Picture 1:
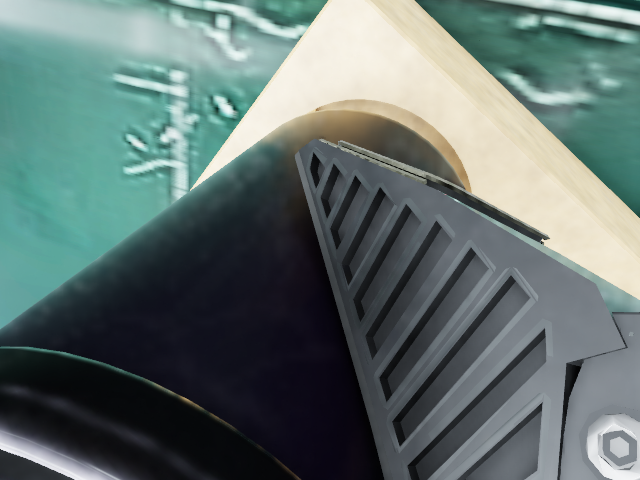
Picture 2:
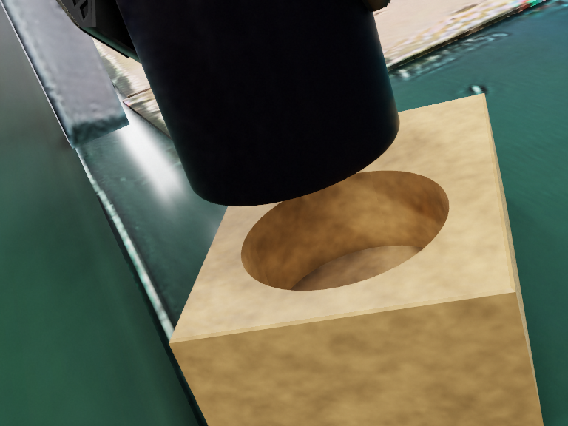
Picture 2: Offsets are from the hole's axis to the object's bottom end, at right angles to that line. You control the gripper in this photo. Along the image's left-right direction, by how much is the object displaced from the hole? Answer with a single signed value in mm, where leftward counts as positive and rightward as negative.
+6.5 mm
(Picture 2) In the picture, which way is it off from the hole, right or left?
left
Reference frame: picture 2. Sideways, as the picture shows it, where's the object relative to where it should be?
Too far left
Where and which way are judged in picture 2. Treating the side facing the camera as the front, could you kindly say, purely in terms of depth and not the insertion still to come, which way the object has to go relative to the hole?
Toward the front
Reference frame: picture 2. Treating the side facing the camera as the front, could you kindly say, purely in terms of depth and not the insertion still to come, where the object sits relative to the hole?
Behind it
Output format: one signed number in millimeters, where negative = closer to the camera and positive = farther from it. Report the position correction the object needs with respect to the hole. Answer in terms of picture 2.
-0.8
